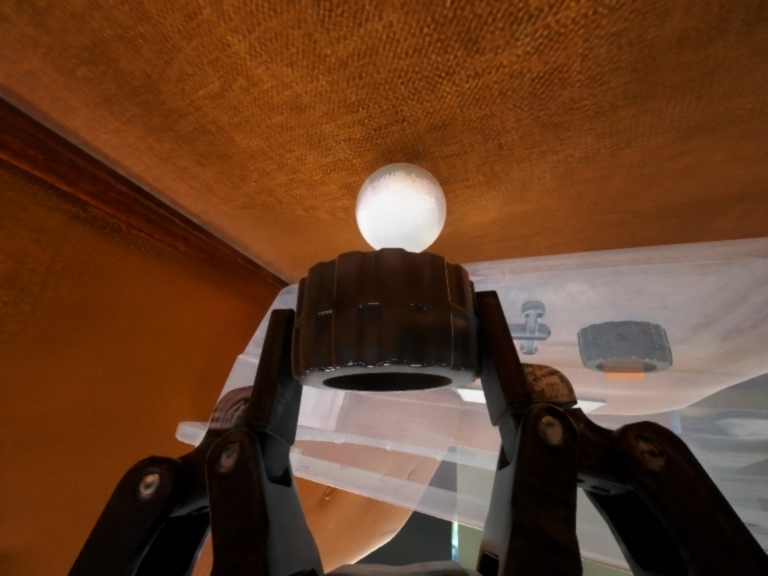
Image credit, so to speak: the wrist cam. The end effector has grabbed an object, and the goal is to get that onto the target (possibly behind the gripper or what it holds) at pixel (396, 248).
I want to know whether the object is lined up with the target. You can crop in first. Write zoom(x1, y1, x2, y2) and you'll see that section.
zoom(260, 190, 510, 440)
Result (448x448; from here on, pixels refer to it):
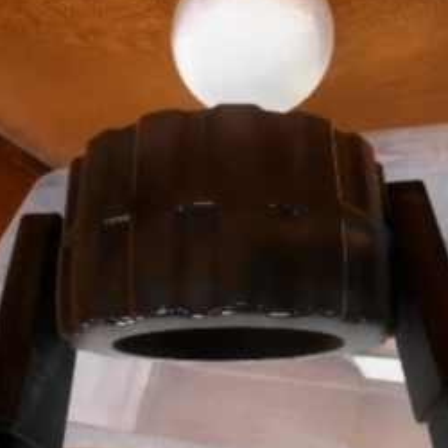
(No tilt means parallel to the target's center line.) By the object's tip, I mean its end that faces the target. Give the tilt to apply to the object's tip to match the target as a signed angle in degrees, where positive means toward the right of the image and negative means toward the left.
+6°
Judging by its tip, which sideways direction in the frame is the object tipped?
Left
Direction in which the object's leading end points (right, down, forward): [-0.01, -0.90, 0.44]
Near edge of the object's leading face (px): (231, 98)
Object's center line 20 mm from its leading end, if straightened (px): (215, 281)
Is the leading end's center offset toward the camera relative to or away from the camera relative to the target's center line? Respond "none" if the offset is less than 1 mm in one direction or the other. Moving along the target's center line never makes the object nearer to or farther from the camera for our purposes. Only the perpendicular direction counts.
Away
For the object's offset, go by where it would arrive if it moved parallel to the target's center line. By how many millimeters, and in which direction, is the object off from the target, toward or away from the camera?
3 mm away from the camera
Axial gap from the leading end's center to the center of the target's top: 18 mm
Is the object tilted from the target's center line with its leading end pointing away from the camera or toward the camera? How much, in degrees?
0°
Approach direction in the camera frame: [0.10, -0.90, 0.44]
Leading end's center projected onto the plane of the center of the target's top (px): (233, 110)
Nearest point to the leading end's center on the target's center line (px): (238, 180)
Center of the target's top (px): (245, 104)
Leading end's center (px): (225, 184)
